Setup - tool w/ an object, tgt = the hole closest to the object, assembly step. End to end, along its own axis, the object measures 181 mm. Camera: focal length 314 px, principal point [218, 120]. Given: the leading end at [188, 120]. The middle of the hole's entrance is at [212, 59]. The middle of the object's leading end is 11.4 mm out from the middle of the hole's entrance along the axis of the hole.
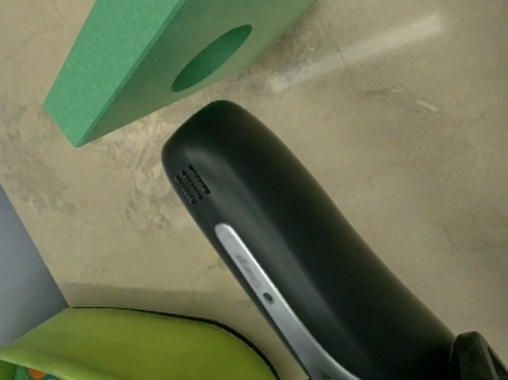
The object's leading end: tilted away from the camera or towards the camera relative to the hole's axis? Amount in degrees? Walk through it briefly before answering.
If it were straight, the object would be seen about 83° from end-on
It's seen about 84° from end-on
Its rear end leans 84 - 83 = 1° away from the camera, so its leading end points towards the camera
Answer: 1 deg towards

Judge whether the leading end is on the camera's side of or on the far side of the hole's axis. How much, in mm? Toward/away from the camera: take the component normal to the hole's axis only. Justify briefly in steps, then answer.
Leading end at [188, 120], hole at [212, 59]
Gap along the axis ≈ 11.4 mm
Pushed straight in, it lands at [163, 90]
Its miss has a component of 7.8 px towards the camera
Scale that way ≈ 0.75 px/mm
Offset = 7.8 / 0.75 = 10.4 mm
Answer: 10.4 mm to the camera's side

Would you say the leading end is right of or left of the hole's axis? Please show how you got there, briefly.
Leading end at [188, 120], hole at [212, 59]
Gap along the axis ≈ 11.4 mm
Pushed straight in, it lands at [163, 90]
Its miss has a component of 56.6 px left
Scale that way ≈ 3.23 px/mm
Offset = 56.6 / 3.23 = 17.5 mm
Answer: left

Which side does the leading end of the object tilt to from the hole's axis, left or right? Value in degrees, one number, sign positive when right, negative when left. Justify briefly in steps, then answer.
Leading end at [188, 120]
50 mm back along its center line: [303, 252]
If it were straight, that would be at [299, 256]
The difference has a component of 5.0 px right
At about 3.54 px/mm, that's 5.0 / 3.54 = 1.4 mm
Its rear end leans asin(1.4 / 50) = 2° that way, so its leading end points left
Answer: -2

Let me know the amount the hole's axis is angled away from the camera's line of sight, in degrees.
77

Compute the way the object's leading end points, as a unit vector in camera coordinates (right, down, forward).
[-0.66, -0.75, 0.05]

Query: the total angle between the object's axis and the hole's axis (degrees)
2
